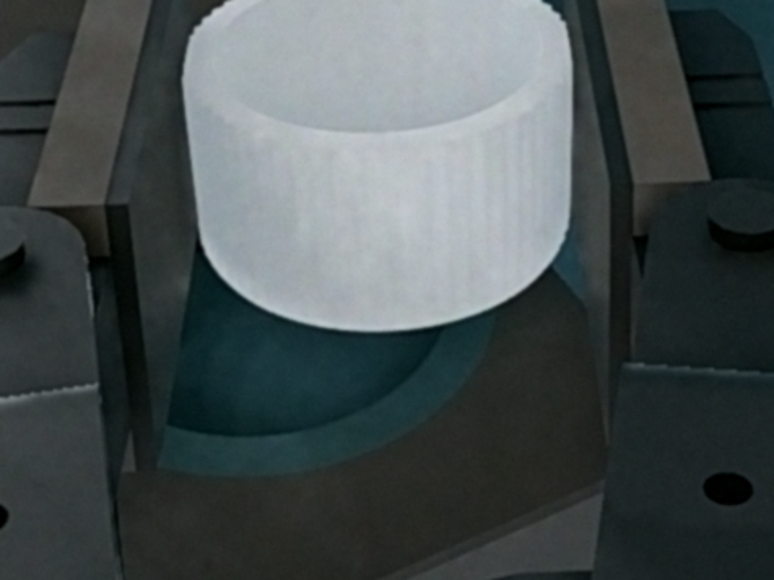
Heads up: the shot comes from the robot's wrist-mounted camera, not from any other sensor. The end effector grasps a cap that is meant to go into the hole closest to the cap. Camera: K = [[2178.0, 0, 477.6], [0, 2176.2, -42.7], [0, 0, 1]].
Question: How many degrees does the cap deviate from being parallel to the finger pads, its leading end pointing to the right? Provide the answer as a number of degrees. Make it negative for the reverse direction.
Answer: 0
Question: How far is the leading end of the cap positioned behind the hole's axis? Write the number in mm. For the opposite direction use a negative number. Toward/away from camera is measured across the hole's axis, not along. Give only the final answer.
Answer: -3.2
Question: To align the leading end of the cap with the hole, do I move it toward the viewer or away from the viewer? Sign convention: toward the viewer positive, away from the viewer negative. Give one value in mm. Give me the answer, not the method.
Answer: -3.2
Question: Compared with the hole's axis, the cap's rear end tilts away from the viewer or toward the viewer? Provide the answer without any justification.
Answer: away
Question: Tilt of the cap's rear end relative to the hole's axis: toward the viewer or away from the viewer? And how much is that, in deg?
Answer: away, 10°
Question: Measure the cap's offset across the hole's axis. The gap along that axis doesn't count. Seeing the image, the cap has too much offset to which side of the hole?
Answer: The right
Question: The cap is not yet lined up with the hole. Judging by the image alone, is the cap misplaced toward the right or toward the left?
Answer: Toward the right
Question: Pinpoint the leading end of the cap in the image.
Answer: (385, 231)
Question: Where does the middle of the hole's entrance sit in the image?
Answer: (256, 288)
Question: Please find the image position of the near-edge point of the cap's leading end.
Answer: (392, 340)
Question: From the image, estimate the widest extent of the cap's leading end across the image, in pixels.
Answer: 364 px
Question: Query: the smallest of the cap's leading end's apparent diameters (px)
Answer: 203 px
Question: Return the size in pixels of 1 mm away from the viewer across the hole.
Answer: 8.2
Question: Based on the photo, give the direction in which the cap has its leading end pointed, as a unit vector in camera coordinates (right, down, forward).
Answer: [0.02, 0.90, 0.44]
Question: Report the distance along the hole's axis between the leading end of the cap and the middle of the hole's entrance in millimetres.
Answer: 9.3 mm
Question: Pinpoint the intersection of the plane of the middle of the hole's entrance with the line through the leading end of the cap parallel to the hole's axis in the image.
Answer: (385, 310)
